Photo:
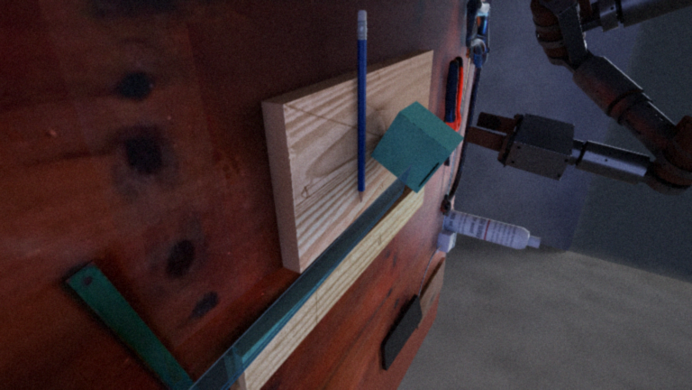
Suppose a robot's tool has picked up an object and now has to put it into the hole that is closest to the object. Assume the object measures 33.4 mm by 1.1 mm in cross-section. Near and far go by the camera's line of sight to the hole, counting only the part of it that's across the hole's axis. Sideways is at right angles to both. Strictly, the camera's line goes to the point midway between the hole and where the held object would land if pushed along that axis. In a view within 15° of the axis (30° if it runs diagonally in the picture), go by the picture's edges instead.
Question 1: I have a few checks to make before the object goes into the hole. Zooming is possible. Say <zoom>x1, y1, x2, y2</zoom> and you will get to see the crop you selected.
<zoom>340, 130, 460, 250</zoom>
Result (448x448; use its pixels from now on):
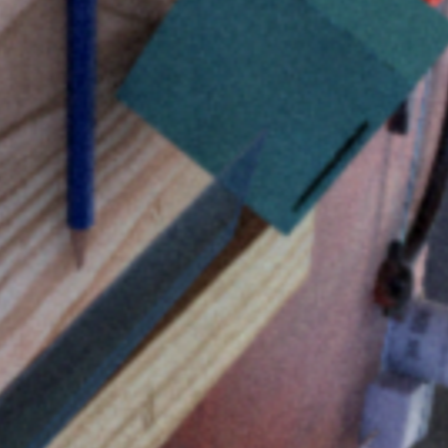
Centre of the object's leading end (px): x=248, y=183
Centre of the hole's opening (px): x=328, y=168
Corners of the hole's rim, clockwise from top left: x=364, y=119, x=370, y=123, x=294, y=213, x=289, y=209
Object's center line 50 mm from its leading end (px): x=165, y=272
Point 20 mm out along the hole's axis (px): x=302, y=199
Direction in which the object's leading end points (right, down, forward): [0.50, -0.43, 0.75]
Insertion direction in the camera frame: [0.50, -0.42, 0.75]
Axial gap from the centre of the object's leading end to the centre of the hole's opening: 18 mm
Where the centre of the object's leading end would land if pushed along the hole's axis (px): x=273, y=156
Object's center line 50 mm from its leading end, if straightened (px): x=164, y=270
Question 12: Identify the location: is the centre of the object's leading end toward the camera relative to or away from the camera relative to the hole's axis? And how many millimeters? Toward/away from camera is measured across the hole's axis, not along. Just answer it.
Away, 8 mm
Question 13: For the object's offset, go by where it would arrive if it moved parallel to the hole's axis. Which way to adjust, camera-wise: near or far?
Near.
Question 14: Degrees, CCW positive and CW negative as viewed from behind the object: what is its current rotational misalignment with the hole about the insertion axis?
17°
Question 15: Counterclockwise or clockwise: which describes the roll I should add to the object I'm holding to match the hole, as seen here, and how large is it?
Clockwise, 17°.
